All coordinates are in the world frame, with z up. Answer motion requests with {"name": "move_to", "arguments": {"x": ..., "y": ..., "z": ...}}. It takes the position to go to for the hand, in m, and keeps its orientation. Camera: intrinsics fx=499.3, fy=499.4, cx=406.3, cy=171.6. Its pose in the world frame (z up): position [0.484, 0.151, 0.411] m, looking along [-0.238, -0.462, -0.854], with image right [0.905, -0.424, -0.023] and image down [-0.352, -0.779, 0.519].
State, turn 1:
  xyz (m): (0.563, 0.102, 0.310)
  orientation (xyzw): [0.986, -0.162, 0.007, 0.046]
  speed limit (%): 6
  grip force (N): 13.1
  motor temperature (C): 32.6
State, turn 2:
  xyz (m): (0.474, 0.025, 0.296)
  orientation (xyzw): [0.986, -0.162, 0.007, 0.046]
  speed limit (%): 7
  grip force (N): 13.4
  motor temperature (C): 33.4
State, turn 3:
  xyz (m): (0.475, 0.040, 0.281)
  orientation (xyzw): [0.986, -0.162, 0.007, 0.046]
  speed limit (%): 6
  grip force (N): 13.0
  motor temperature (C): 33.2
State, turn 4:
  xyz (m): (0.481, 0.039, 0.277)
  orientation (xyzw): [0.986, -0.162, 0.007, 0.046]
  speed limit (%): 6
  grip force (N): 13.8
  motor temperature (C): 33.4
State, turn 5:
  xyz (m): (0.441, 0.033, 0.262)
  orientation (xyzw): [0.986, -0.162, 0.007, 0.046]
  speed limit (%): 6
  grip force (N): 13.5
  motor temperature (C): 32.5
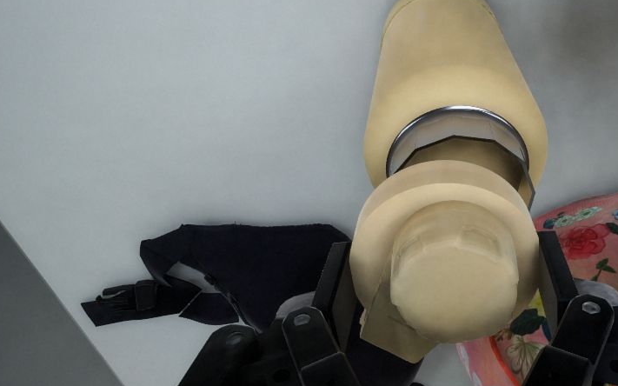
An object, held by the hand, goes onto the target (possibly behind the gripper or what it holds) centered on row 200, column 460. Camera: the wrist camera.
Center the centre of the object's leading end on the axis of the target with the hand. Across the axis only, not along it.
{"name": "move_to", "arguments": {"x": 0.450, "y": 0.033, "z": 0.262}}
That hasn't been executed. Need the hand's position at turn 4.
(0.481, 0.039, 0.277)
